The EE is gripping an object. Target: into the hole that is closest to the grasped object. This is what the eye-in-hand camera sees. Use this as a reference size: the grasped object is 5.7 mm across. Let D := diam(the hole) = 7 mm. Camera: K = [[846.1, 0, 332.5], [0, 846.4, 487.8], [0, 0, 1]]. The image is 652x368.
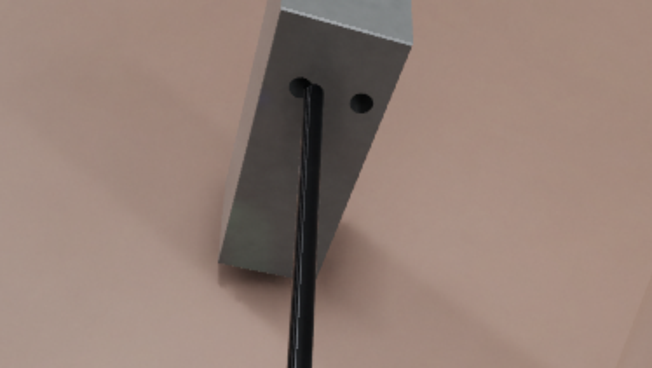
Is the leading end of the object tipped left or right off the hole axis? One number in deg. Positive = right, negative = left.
1
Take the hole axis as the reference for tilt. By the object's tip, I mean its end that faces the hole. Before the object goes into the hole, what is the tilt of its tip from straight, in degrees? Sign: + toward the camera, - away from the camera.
-3°
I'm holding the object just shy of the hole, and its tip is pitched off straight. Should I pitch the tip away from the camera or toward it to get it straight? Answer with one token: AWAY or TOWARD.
TOWARD
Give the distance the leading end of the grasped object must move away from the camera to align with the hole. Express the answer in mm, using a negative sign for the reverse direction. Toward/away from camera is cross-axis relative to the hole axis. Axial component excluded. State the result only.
3
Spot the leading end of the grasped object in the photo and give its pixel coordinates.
[313, 93]
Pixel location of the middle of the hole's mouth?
[300, 87]
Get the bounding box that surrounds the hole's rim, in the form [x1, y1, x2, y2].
[288, 77, 312, 98]
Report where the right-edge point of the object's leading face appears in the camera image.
[323, 93]
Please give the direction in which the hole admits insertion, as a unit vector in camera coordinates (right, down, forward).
[0.01, -0.90, 0.44]
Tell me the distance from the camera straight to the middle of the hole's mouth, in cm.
27.2 cm
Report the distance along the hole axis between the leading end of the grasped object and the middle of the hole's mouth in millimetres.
6 mm
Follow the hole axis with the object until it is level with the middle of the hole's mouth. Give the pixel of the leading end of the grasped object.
[314, 78]
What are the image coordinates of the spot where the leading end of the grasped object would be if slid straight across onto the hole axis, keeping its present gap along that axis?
[300, 102]
